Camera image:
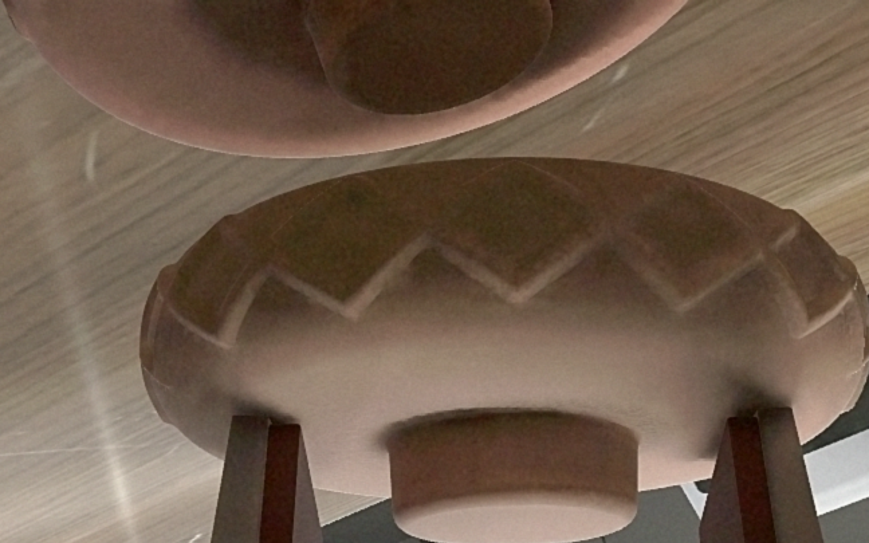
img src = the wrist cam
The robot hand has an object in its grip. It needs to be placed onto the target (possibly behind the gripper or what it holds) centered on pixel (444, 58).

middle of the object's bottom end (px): [510, 290]
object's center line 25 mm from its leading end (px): [515, 514]
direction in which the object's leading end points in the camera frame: [-0.04, -0.97, 0.26]
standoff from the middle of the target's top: 25.4 mm
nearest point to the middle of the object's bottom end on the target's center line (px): [510, 267]
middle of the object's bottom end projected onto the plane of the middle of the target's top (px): [447, 90]
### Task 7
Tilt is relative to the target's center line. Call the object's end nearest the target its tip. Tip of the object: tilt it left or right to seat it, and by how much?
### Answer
Left by 15.0°
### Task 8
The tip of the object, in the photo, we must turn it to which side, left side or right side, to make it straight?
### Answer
left
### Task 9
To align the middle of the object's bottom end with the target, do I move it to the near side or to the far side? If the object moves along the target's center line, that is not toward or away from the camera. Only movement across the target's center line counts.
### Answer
near side
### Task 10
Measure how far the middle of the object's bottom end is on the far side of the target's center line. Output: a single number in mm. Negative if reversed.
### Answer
6.9
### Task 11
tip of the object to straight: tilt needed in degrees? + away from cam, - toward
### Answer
-1.8°
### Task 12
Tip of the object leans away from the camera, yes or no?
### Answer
Yes
